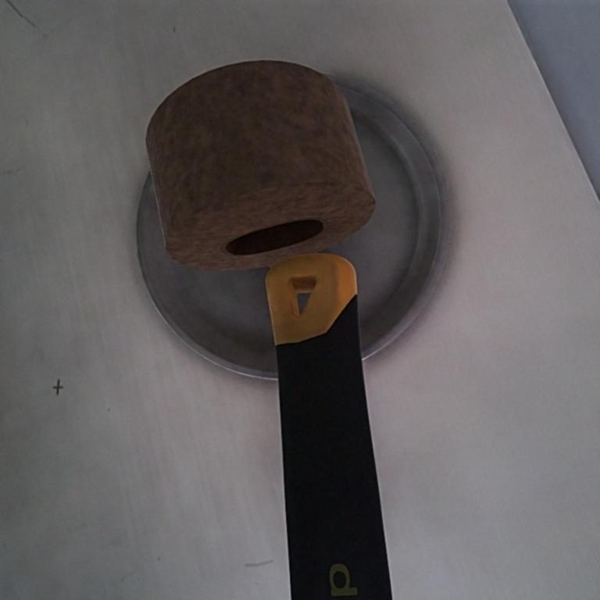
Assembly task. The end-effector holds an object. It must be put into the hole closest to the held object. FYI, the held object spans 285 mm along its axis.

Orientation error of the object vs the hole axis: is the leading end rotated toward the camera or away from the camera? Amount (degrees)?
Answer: 8° away

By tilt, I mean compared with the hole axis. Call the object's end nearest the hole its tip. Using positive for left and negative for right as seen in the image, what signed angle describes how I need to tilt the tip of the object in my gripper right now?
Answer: 9°

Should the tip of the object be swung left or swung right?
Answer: It should be swung left.
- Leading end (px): (308,260)
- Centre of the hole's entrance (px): (275,238)
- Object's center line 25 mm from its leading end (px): (313,319)
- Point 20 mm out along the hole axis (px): (286,285)
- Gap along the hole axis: 11.4 mm
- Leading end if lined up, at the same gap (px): (281,265)
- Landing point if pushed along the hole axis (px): (302,235)
